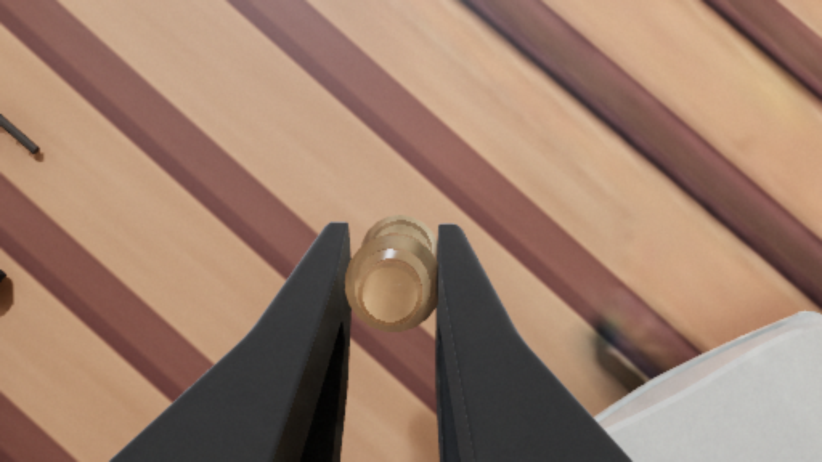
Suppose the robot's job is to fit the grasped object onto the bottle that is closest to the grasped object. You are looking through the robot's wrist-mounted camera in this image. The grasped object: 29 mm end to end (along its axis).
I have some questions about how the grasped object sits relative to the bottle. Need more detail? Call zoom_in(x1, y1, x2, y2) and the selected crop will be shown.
zoom_in(290, 190, 490, 390)
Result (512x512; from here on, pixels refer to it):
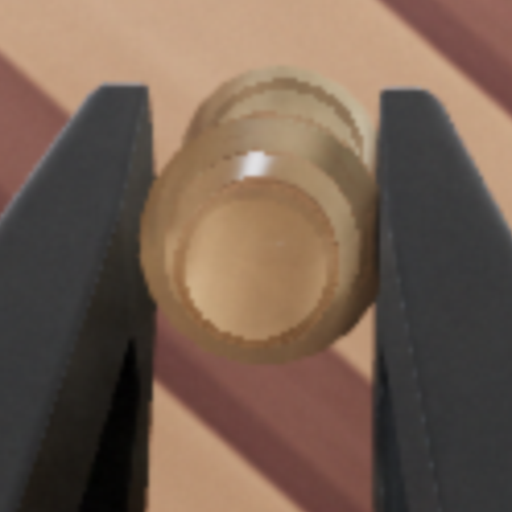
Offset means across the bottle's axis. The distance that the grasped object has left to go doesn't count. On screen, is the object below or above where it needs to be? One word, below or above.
below
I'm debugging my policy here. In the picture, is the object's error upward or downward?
Downward
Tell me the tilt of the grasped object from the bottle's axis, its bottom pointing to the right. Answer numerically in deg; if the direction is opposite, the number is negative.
1
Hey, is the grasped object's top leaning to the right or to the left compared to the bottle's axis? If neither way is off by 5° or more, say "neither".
neither
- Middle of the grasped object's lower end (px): (269, 223)
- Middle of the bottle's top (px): (283, 160)
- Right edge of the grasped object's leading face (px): (383, 223)
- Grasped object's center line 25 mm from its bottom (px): (257, 261)
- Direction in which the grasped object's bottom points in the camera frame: [0.01, -0.02, 1.00]
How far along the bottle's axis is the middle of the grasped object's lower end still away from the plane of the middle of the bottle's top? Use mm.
Unclear when looking along the axis: about 0 to 11 mm. A side view would settle it.
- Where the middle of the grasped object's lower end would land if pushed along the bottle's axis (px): (269, 223)
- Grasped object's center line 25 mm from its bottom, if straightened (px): (268, 220)
